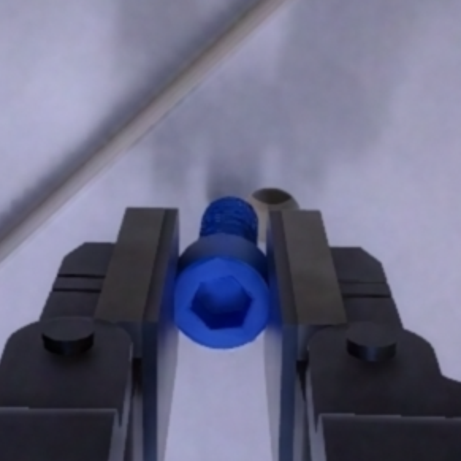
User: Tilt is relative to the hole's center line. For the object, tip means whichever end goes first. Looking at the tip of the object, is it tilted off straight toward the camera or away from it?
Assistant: Away

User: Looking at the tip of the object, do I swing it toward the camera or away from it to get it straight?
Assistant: Toward

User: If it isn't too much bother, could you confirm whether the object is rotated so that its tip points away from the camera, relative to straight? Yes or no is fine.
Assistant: Yes

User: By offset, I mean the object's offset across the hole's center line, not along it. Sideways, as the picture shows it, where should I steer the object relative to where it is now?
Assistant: Further right

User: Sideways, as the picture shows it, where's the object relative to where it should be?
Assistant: Too far left

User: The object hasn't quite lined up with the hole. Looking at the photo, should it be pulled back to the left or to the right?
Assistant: It should be pulled back to the right.

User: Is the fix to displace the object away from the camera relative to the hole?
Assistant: Yes

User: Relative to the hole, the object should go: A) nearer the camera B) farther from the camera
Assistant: B

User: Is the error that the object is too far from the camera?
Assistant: No
